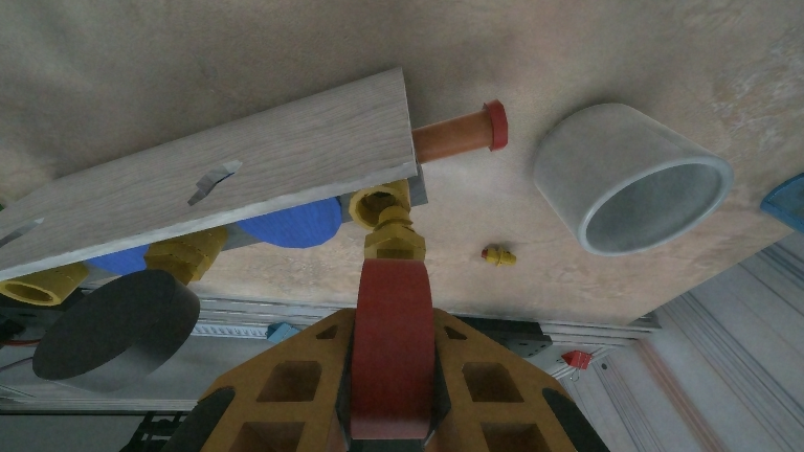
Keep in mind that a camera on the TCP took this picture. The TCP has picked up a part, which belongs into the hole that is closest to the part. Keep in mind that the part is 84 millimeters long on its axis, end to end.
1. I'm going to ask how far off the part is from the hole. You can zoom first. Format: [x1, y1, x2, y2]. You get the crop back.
[310, 170, 460, 320]
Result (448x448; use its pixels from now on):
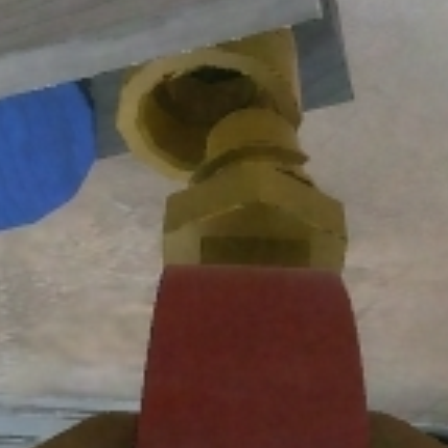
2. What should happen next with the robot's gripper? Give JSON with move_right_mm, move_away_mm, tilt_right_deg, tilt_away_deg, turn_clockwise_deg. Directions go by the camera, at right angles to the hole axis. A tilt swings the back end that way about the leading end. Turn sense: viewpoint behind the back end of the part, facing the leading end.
{"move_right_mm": -7.2, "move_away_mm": -2.8, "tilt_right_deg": 1, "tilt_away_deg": 3, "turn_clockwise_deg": 0}
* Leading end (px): (253, 140)
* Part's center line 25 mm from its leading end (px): (253, 252)
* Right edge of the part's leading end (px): (298, 141)
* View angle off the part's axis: 38.4 degrees
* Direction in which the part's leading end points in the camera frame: [-0.02, -0.65, 0.76]
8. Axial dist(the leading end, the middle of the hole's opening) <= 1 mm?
Yes
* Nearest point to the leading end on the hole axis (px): (208, 126)
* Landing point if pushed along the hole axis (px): (253, 136)
